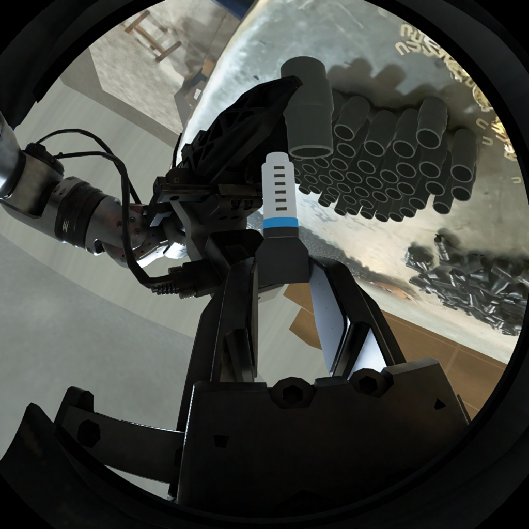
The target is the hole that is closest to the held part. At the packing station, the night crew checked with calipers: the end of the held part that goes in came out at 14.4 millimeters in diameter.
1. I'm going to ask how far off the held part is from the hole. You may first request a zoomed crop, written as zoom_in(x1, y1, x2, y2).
zoom_in(190, 100, 350, 260)
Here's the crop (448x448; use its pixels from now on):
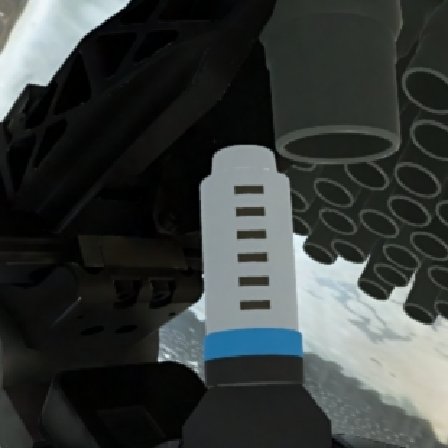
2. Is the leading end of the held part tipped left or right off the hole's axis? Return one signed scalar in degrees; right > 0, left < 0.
-1
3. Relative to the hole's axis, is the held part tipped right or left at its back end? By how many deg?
Right, 1 degree
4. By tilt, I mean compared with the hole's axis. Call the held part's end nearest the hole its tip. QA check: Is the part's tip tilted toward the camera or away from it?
The tip is tilted 7° away from the camera.
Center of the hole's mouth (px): [338, 148]
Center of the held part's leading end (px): [243, 157]
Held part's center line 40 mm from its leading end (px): [255, 398]
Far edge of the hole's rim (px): [335, 163]
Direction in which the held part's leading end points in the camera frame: [-0.04, -1.00, -0.05]
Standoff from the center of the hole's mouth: 1.3 mm
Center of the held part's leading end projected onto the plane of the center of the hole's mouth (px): [243, 149]
